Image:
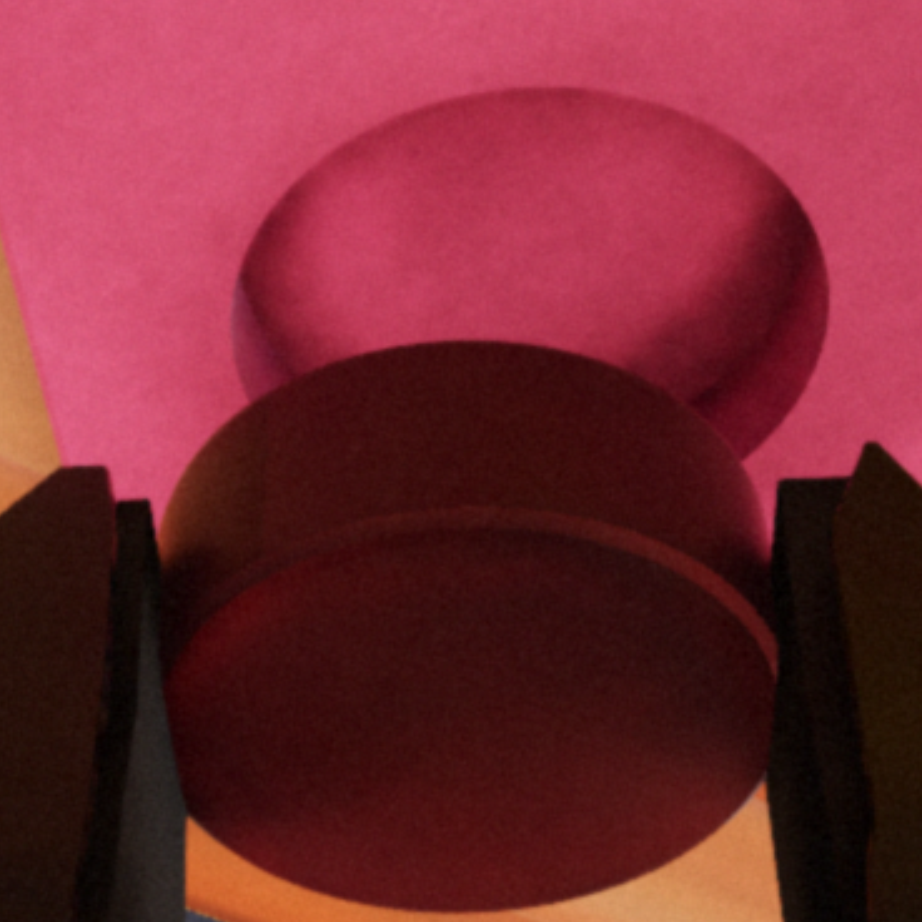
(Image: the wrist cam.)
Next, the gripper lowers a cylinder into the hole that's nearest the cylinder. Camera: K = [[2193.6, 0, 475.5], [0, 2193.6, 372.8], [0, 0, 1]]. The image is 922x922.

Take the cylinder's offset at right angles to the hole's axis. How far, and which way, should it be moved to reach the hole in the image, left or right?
6.0 mm right
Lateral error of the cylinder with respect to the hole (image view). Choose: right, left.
Left
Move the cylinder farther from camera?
No
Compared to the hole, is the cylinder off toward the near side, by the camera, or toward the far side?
Toward the far side, 5.3 mm.
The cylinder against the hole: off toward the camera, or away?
away
